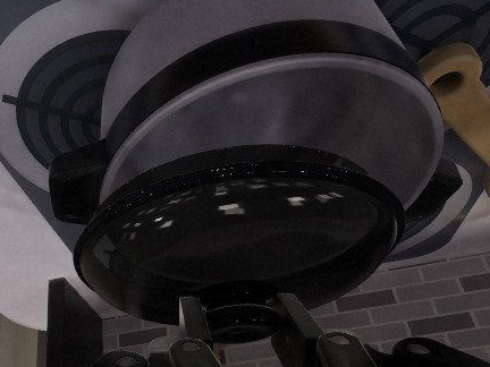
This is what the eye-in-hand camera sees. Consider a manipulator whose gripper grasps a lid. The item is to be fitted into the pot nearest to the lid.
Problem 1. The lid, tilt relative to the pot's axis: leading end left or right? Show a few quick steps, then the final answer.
Leading end at (227, 239)
30 mm back along its center line: (235, 310)
If it were straight, that would be at (240, 307)
The difference has a component of 5.3 px left
At about 2.77 px/mm, that's 5.3 / 2.77 = 1.9 mm
Its rear end leans asin(1.9 / 30) = 4° that way, so its leading end points right
Final answer: right
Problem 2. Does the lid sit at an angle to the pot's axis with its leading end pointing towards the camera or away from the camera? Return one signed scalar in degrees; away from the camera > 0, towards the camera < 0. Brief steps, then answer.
Leading end at (227, 239)
30 mm back along its center line: (235, 310)
If it were straight, that would be at (240, 307)
The difference has a component of 2.5 px away from the camera
At about 1.1 px/mm, that's 2.5 / 1.1 = 2.3 mm
Its rear end leans asin(2.3 / 30) = 4° that way, so its leading end points towards the camera
Final answer: -4
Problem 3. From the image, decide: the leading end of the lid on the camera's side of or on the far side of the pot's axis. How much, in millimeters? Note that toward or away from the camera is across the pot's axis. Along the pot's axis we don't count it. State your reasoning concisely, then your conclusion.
Leading end at (227, 239), pot at (261, 207)
Gap along the axis ≈ 8.0 mm
Pushed straight in, it lands at (224, 222)
Its miss has a component of 5.8 px away from the camera
Scale that way ≈ 1.47 px/mm
Offset = 5.8 / 1.47 = 3.9 mm
Final answer: far side, 3.9 mm
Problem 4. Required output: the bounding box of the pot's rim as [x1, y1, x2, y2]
[108, 68, 434, 281]
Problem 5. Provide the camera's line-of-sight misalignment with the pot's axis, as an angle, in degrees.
55°
